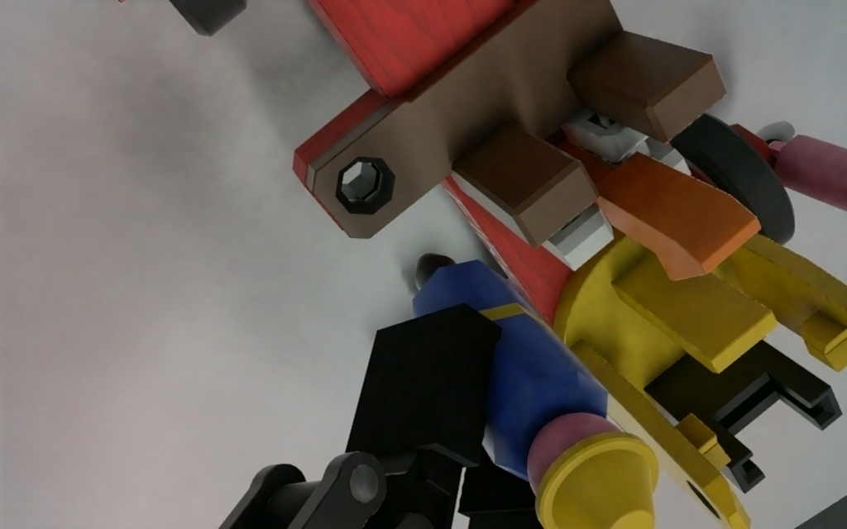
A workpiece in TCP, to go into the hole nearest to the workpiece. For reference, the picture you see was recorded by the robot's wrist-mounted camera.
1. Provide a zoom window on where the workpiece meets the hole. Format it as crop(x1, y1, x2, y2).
crop(290, 100, 510, 320)
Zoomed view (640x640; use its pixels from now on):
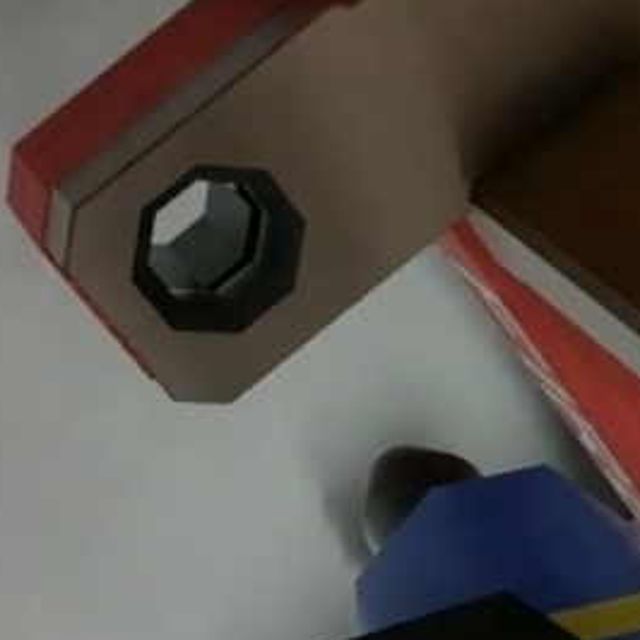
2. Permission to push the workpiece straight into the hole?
Not yet. Move the workpiece 4 mm to the left and 7 mm toward the top of the picture. Then push it straight in.
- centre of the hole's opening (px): [218, 251]
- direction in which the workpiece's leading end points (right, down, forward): [-0.32, -0.43, 0.85]
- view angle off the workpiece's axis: 32°
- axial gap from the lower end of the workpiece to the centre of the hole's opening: 24 mm
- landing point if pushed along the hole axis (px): [282, 342]
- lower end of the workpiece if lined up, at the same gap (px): [330, 377]
